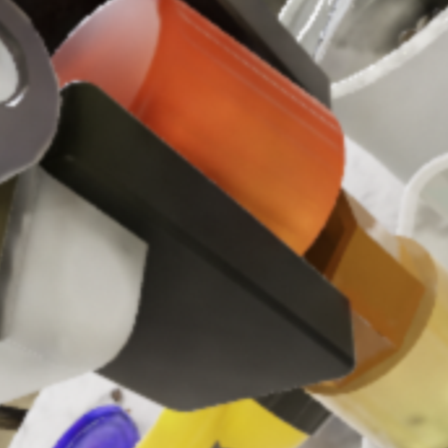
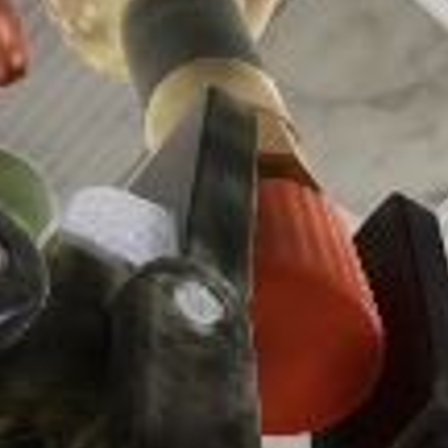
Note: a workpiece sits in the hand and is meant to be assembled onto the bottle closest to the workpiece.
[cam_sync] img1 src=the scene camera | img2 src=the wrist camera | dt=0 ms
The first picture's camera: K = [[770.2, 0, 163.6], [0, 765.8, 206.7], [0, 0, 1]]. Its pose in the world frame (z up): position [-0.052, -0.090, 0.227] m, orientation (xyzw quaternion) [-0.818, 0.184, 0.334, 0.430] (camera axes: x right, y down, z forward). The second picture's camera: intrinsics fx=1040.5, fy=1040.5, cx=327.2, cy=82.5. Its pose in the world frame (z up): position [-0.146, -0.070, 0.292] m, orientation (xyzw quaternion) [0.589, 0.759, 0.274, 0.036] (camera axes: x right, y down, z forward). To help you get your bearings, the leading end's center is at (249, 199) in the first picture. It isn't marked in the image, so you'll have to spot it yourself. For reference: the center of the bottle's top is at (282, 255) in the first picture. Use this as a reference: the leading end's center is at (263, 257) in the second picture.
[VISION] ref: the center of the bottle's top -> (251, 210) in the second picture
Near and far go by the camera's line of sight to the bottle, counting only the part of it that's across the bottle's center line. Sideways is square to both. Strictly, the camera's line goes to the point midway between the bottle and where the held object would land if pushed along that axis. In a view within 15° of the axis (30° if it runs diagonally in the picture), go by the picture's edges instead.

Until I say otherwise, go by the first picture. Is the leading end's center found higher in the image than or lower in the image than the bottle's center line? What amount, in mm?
Higher, 2.1 mm

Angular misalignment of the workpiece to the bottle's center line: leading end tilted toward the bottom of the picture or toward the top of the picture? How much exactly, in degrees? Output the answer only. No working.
Up, 4°

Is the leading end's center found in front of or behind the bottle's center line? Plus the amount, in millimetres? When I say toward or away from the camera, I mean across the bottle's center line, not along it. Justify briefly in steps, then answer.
The first picture: leading end at (249, 199), bottle at (282, 255)
The second picture: leading end at (263, 257), bottle at (251, 210)
Let g be the gap along the axis, d the offset away from the first picture's camera, and s the offset downward in the first picture
s ≈ -2.1 mm
In the first picture it looks 6.1 mm out along the axis: 0.84 g + 0.54 d + 0.01 s = 6.1
In the second picture it looks -0.7 mm across the axis (right is positive): 0.98 d + 0.2 s = -0.7
Solving: g = 7.5 mm, d = -0.3 mm
=> In front, 0.3 mm

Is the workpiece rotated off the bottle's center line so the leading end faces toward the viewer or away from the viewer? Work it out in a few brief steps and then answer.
If it were straight, the workpiece would be seen about 61° from end-on
It's seen about 53° from end-on
Its tail end leans 61 - 53 = 8° toward the viewer, so its leading end points away from the viewer
=> Away
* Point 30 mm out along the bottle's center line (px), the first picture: (64, 68)
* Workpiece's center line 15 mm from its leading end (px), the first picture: (142, 119)
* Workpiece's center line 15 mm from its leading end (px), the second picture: (272, 334)
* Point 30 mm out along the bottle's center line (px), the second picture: (310, 370)
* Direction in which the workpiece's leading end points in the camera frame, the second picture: [-0.12, -0.42, 0.90]
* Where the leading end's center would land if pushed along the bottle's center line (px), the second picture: (251, 223)
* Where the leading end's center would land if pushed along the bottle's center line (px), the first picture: (296, 240)
